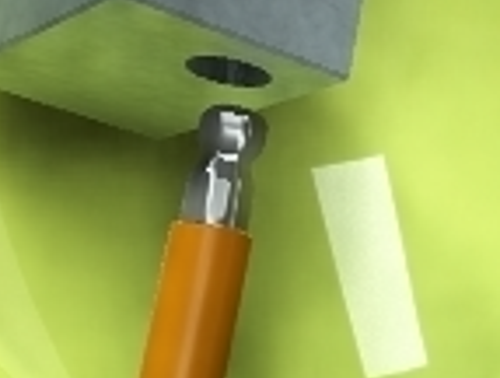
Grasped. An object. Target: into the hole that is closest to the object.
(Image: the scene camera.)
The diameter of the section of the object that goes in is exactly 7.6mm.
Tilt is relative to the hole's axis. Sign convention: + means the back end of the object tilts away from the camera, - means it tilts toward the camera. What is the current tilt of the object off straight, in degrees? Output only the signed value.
+4
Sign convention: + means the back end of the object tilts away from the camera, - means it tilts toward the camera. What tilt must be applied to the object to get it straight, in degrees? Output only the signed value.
-4
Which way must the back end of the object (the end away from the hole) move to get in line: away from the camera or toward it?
Toward it
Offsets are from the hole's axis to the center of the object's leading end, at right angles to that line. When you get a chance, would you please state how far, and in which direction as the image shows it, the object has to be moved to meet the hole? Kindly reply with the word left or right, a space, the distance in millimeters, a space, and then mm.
left 1 mm
